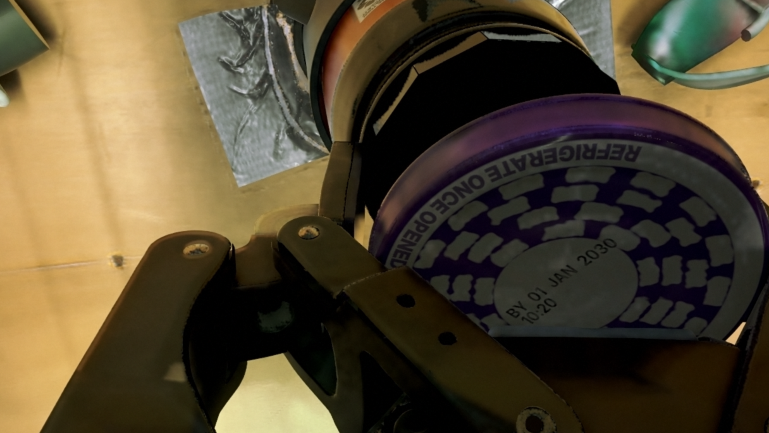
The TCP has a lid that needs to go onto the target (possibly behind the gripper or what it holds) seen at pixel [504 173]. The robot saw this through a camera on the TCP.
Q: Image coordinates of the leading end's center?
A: (555, 258)
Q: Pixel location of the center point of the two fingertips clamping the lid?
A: (509, 168)
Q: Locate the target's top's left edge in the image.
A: (370, 179)
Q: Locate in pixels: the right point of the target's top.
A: (632, 166)
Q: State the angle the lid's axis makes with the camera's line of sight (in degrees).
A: 44.3°
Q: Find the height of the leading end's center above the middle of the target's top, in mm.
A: 34 mm
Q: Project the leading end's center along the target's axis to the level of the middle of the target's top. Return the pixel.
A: (503, 179)
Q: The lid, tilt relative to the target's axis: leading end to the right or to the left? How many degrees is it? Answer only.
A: right, 7.5°
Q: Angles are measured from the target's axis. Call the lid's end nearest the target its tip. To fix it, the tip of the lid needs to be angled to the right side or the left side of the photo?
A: It needs to be angled to the left side.
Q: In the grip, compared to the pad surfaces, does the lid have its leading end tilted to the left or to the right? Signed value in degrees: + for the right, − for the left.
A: +0.1
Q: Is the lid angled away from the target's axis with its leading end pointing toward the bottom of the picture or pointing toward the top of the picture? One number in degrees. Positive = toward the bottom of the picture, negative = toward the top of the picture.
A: -11.4
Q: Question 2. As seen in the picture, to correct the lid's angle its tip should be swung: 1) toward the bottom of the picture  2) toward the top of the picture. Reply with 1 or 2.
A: 1
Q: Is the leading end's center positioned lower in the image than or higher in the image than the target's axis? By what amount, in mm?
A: lower, 2 mm
